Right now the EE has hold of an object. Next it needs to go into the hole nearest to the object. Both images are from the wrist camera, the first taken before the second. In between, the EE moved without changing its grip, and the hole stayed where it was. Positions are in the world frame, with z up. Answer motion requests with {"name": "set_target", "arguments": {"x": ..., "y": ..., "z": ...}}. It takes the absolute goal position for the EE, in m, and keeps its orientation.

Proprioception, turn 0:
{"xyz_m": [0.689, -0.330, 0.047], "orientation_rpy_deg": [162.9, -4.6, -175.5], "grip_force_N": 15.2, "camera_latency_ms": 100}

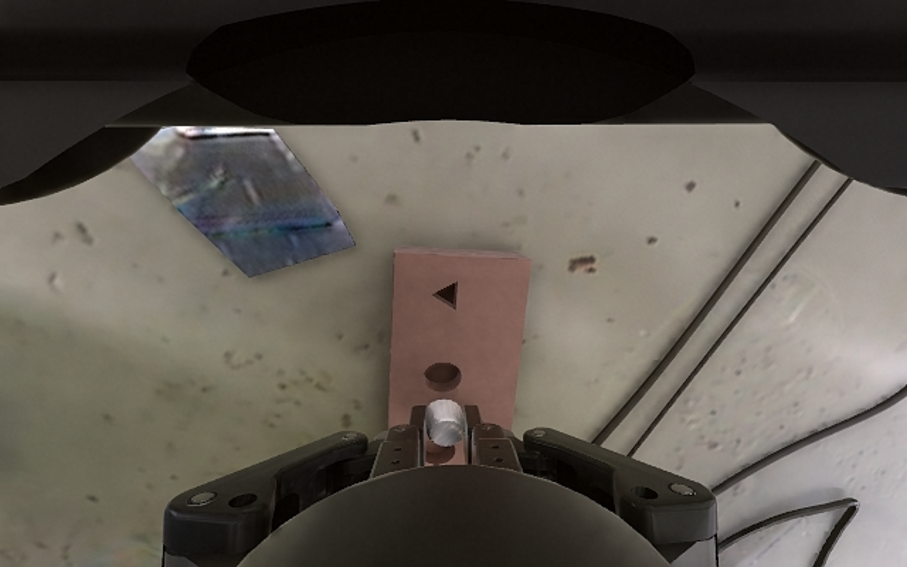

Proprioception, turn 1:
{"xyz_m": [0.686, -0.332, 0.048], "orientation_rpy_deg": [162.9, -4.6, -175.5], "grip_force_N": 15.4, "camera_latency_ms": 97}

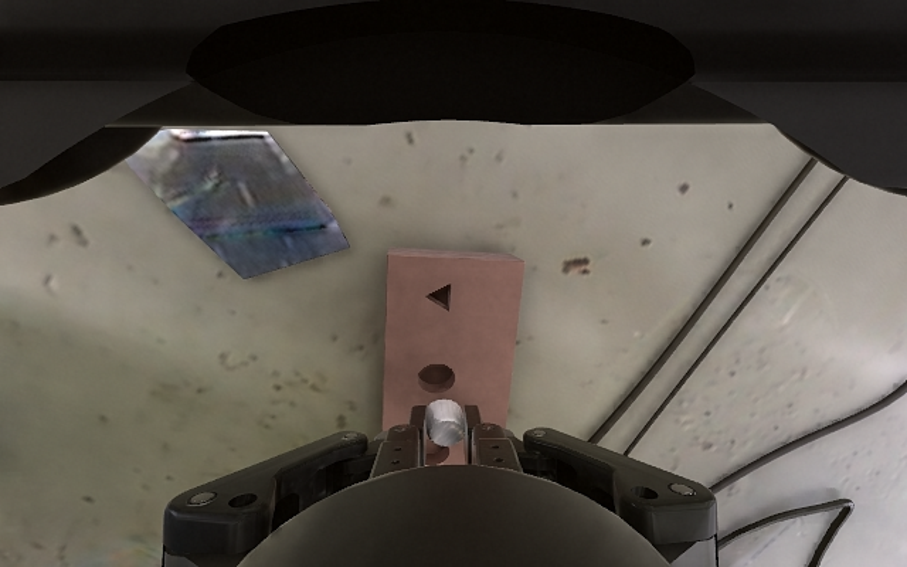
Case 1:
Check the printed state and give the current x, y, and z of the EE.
[0.686, -0.332, 0.048]
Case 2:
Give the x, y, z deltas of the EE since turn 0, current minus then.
[-0.003, -0.002, 0.001]
